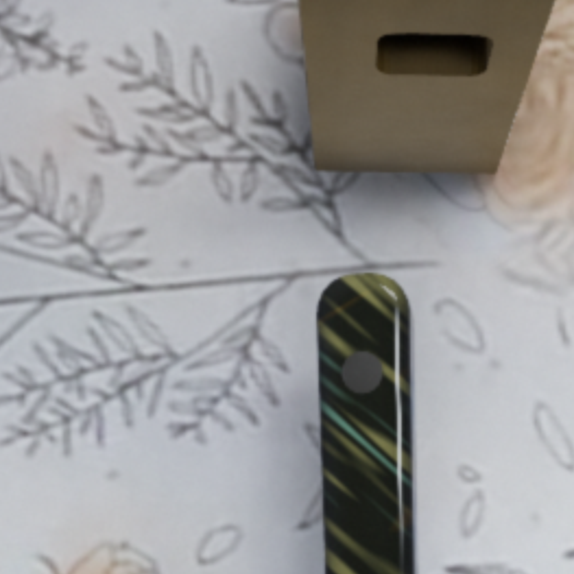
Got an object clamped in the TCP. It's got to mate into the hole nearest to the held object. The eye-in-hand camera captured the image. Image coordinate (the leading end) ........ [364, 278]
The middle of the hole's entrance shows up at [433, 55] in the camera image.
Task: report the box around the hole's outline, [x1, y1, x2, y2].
[375, 32, 495, 76]
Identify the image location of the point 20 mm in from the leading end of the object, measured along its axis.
[368, 431]
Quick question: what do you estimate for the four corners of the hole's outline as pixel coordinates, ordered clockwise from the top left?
[377, 32], [495, 35], [484, 76], [375, 74]
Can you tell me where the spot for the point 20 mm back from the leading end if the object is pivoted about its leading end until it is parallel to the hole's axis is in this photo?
[366, 431]
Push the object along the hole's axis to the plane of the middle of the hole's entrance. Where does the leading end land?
[362, 56]
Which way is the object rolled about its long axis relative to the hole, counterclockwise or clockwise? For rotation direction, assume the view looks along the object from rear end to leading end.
Counterclockwise
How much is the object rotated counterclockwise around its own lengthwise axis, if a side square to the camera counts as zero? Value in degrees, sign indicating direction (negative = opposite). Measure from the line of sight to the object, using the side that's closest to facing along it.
8.7
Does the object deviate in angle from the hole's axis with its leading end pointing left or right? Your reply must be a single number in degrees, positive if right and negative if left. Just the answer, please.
-0.8
